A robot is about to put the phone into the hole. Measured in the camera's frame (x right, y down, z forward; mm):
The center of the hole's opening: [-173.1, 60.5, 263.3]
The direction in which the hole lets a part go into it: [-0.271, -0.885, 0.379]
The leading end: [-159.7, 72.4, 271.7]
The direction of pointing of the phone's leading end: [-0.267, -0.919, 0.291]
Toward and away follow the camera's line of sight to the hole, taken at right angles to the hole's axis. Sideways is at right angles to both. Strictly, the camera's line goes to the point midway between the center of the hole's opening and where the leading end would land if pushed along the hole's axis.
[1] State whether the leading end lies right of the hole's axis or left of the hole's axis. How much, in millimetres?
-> Right, 15 mm

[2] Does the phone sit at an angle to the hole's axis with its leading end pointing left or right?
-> Left

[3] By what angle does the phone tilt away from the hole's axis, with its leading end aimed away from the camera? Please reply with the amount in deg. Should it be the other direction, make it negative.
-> -5

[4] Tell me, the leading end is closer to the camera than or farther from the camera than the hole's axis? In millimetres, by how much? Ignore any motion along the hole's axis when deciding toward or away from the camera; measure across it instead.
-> Farther, 6 mm
